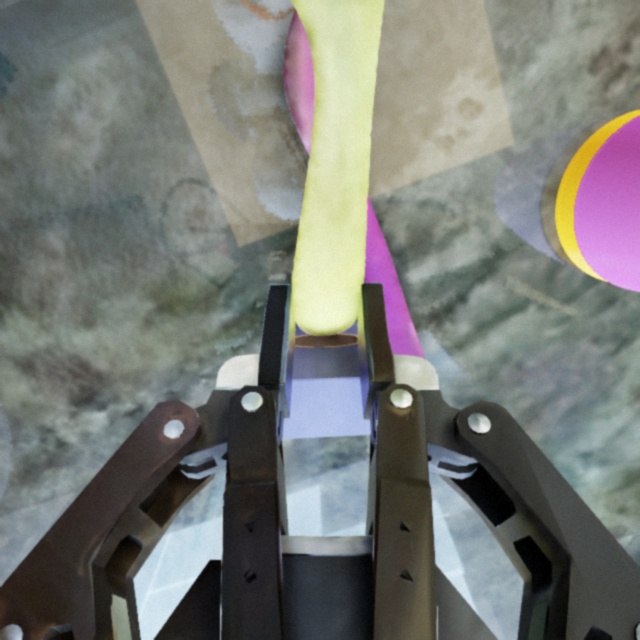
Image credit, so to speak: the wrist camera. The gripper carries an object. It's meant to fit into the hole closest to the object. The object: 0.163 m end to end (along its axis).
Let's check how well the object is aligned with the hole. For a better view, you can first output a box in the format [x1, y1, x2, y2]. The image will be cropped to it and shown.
[130, 50, 470, 390]
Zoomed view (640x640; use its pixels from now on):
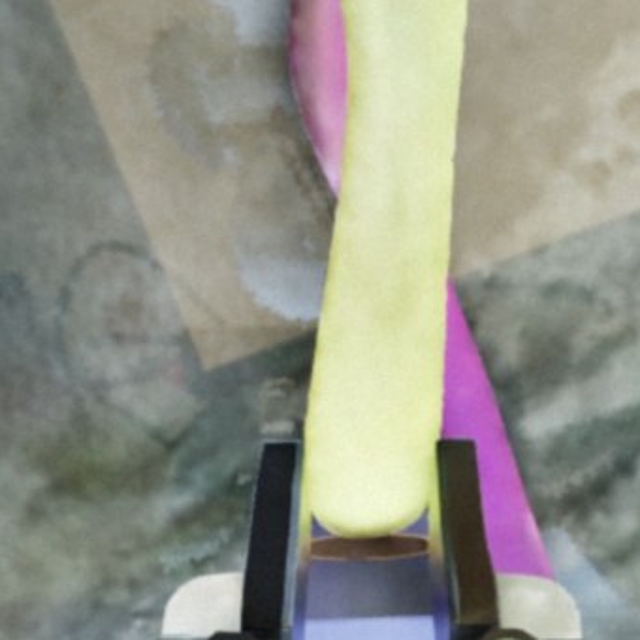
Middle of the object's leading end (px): (367, 534)
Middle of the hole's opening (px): (367, 546)
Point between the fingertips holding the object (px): (369, 476)
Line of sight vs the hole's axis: 40.5°
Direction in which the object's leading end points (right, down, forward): [-0.02, 0.61, 0.79]
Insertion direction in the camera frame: [-0.04, 0.68, 0.73]
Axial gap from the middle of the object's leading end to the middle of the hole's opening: 0.003 m
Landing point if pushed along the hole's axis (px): (366, 546)
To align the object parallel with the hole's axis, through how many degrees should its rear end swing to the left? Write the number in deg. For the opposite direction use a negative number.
-1.0
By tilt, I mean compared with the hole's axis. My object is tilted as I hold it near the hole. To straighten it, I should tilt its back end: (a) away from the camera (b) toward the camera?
a
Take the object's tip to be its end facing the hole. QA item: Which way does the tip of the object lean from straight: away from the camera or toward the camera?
The tip leans 5.5° away from the camera.
